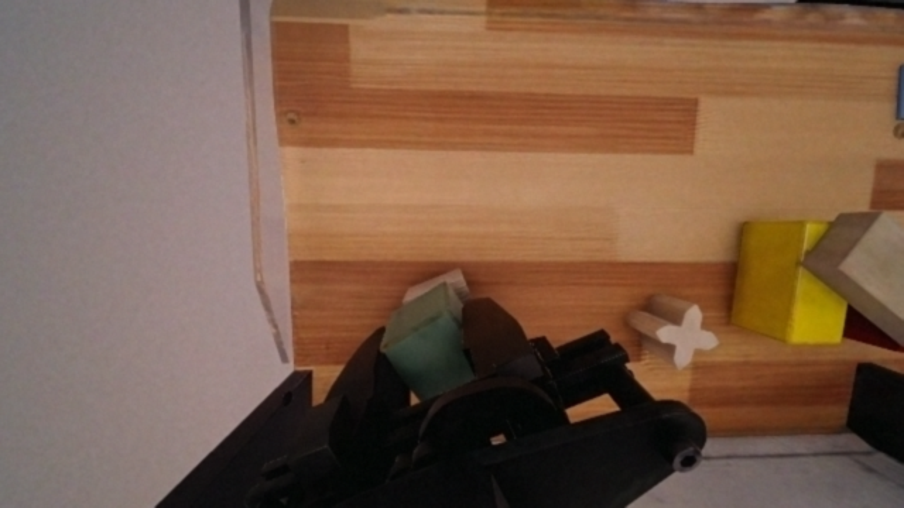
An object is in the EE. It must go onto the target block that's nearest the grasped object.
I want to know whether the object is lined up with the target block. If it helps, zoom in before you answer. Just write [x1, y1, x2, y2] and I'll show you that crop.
[340, 220, 500, 380]
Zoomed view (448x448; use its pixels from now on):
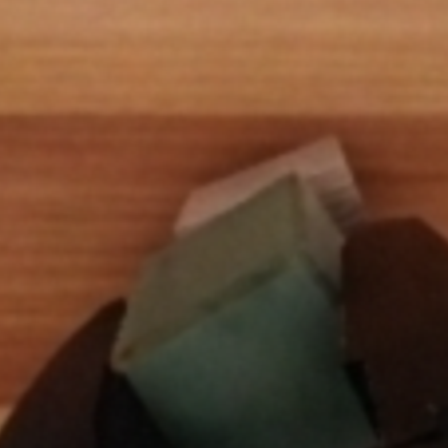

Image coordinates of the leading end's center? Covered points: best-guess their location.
x=269, y=286

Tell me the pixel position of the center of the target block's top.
x=291, y=276

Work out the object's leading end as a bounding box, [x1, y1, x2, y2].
[140, 165, 394, 399]

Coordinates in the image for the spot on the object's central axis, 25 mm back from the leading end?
x=268, y=378

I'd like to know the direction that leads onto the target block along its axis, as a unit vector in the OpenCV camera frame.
[-0.04, -0.09, 0.99]

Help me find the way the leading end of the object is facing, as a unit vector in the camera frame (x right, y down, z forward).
[-0.05, -0.24, 0.97]

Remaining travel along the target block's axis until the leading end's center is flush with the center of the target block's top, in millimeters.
3.1 mm

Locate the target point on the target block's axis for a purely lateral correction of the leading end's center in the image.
x=291, y=282

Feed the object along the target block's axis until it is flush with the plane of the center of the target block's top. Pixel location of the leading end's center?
x=270, y=280

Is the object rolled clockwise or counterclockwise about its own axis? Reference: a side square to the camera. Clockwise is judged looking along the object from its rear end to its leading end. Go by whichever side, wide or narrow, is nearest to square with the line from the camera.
counterclockwise

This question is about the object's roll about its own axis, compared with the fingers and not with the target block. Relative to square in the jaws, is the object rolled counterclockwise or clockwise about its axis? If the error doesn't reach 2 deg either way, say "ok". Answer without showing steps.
counterclockwise

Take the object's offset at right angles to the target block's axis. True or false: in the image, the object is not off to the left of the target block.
False

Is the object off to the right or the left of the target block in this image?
The left

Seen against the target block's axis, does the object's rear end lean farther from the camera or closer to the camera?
farther

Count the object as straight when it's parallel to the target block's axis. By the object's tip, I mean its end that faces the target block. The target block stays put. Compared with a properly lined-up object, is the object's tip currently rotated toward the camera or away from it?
The tip is rotated 9° toward the camera.

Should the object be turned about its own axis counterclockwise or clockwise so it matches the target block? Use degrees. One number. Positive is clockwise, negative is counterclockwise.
+11
